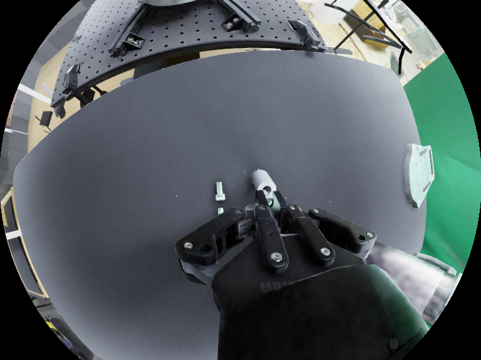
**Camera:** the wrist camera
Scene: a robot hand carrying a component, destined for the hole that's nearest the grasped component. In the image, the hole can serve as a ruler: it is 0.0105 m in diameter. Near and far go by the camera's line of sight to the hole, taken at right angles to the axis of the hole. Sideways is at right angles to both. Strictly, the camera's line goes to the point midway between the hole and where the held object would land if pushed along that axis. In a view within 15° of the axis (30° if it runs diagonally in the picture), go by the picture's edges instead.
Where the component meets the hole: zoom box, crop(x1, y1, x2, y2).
crop(200, 150, 300, 250)
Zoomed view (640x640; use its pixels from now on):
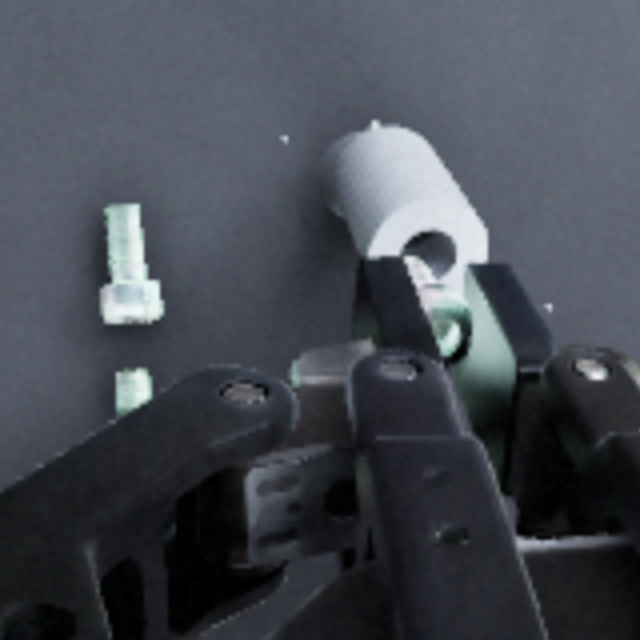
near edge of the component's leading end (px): (398, 258)
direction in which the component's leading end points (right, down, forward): [-0.08, -0.32, 0.94]
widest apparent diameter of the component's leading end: 44 px
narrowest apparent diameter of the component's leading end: 39 px
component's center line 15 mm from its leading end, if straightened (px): (428, 320)
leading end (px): (407, 276)
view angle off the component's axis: 27°
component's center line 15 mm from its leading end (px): (427, 313)
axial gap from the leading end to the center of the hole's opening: 0.003 m
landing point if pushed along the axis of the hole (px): (403, 267)
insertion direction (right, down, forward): [-0.10, -0.40, 0.91]
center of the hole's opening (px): (428, 256)
